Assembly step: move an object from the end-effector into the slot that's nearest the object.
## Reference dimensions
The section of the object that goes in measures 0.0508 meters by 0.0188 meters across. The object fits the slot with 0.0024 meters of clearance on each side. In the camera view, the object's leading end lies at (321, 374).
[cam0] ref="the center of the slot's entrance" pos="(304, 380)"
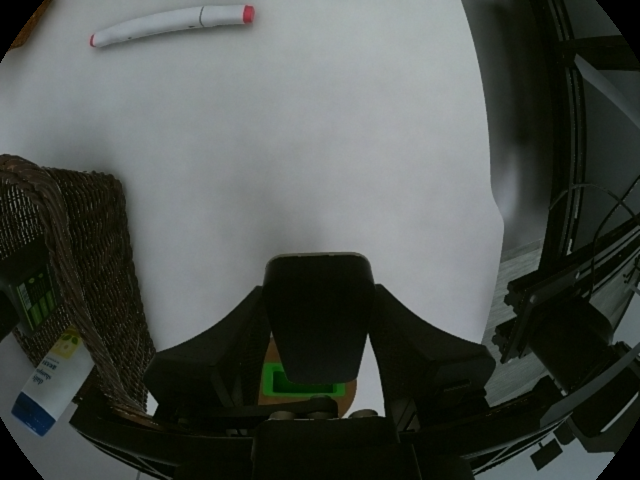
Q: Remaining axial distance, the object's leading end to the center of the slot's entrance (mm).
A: Hard to tell when looking along the axis: roughly 15 to 38 mm. A side view would settle it.
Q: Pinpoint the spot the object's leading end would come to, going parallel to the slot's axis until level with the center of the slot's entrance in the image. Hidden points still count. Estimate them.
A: (317, 380)
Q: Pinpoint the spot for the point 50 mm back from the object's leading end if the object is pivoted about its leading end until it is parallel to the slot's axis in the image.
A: (332, 356)
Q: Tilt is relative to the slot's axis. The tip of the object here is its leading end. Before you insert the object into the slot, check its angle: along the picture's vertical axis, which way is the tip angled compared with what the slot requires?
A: Down
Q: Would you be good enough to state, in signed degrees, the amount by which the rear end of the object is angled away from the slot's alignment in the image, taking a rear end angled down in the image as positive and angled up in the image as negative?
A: -11.9°
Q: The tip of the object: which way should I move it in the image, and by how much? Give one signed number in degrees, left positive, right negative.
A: 7.7°
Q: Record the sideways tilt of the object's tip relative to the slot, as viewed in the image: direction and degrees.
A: Right, 7.7°
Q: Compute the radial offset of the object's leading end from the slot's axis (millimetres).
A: 11.6 mm
